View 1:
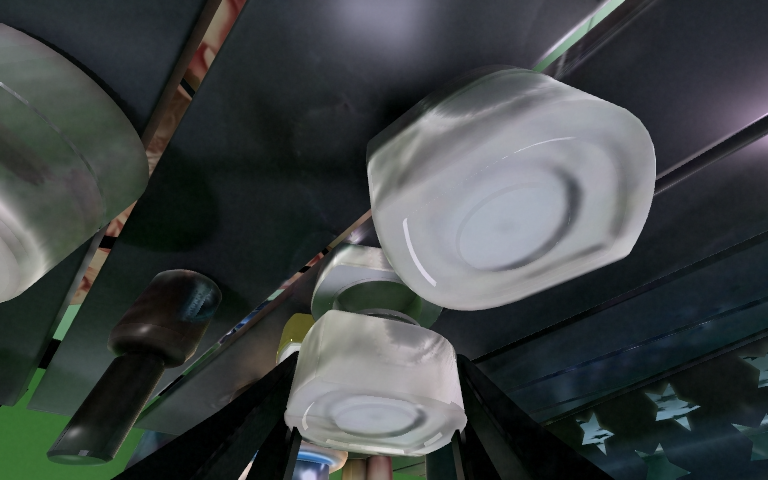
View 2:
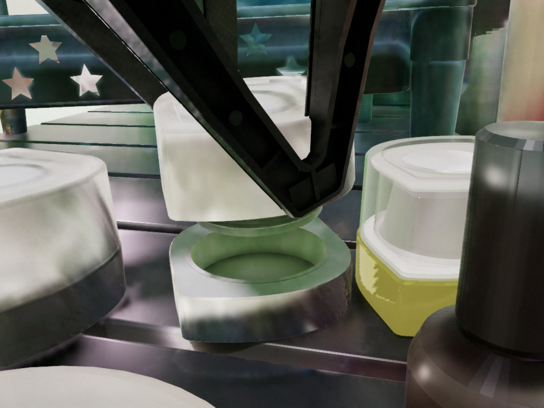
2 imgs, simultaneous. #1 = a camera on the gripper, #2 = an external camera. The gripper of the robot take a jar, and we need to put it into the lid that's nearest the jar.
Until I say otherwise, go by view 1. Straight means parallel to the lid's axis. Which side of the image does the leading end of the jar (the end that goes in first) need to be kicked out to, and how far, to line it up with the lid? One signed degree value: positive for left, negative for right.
4°
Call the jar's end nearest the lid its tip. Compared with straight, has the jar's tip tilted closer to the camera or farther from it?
Farther from the camera.
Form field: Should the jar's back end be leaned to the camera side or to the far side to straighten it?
The back end should be leaned 4° to the far side.
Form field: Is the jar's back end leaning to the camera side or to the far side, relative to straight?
The back end leans 4° to the camera side.
